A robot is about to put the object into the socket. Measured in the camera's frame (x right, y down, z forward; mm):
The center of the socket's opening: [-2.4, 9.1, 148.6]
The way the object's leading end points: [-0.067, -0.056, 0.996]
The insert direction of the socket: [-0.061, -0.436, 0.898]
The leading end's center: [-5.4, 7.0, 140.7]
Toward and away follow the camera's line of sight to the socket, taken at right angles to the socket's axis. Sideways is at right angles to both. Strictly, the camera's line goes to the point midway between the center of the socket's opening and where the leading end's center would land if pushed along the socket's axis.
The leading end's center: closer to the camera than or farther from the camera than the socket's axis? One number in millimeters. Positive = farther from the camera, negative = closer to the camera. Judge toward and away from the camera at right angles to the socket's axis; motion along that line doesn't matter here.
-5
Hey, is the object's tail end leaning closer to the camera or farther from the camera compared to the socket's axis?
Closer
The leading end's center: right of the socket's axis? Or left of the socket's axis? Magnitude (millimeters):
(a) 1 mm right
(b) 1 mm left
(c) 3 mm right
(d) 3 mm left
d
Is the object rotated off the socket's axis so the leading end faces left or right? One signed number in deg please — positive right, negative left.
-1.8
